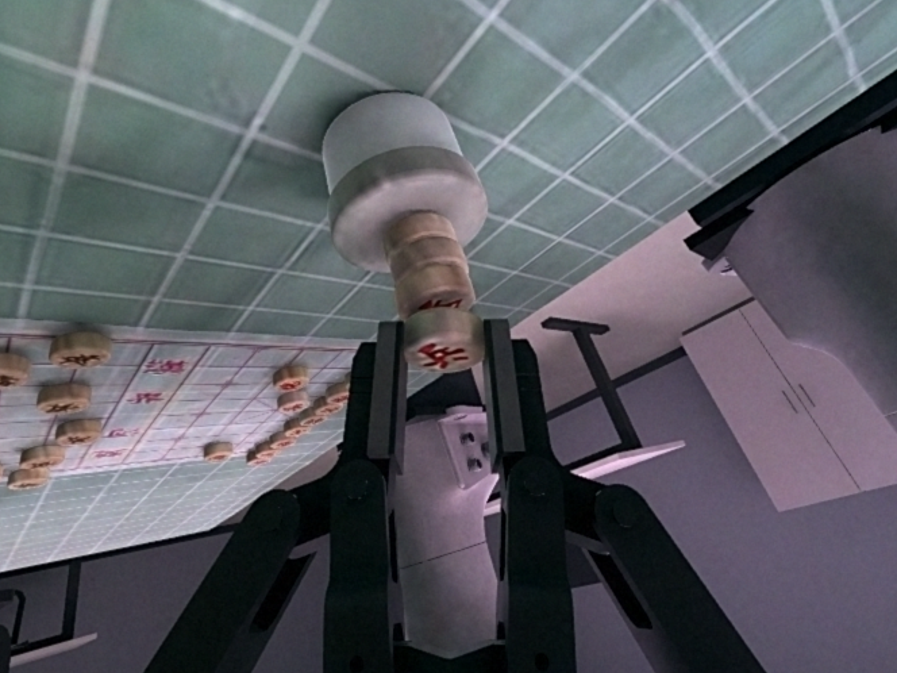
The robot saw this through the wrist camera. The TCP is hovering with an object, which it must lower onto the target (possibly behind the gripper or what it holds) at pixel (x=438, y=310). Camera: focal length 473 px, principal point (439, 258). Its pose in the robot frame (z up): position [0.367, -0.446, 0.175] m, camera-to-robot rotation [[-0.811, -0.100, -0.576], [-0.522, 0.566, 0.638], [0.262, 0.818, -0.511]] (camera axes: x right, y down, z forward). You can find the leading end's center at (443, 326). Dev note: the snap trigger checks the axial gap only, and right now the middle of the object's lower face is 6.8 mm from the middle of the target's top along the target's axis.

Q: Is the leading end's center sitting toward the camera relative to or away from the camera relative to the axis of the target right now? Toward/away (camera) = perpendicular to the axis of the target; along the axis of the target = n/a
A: Toward
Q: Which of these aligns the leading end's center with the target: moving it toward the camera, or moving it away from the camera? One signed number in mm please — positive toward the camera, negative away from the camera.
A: -2.5
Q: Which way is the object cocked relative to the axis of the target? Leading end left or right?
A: Right
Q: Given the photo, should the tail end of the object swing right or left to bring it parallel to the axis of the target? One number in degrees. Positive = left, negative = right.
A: -14
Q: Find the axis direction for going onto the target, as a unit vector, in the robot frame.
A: [0.00, 0.00, -1.00]
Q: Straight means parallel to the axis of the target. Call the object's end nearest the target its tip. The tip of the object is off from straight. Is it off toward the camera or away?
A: away
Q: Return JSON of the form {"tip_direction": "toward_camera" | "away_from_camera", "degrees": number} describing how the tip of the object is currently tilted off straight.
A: {"tip_direction": "away_from_camera", "degrees": 7}
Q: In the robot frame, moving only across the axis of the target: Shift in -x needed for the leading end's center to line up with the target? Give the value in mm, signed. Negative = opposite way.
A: 1.5
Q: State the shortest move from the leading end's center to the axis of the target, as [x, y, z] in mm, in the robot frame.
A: [-1.5, 2.0, 0.0]
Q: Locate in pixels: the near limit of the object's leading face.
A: (438, 305)
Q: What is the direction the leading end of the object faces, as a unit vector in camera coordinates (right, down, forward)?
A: [-0.01, -0.80, 0.60]
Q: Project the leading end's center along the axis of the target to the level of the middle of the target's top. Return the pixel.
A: (438, 306)
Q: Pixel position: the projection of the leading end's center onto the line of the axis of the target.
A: (444, 329)
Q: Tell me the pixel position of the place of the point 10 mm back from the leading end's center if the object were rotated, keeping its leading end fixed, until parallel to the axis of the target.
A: (452, 356)
